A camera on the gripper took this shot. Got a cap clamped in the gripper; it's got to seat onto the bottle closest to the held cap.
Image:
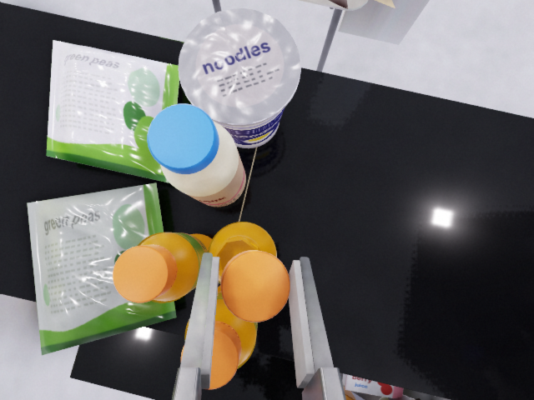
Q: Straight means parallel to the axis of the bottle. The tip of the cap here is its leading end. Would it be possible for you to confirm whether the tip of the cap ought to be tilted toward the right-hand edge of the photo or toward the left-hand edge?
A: It ought to be tilted toward the right-hand edge.
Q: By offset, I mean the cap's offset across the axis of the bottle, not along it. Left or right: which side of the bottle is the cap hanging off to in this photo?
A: right
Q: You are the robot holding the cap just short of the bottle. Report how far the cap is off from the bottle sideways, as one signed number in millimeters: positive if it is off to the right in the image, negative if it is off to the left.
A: +10.0 mm
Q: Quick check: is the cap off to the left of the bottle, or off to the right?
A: It's off to the right.
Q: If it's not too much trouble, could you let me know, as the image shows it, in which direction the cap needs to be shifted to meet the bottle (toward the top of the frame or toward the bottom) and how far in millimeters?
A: Toward the top of the frame, 9.4 mm
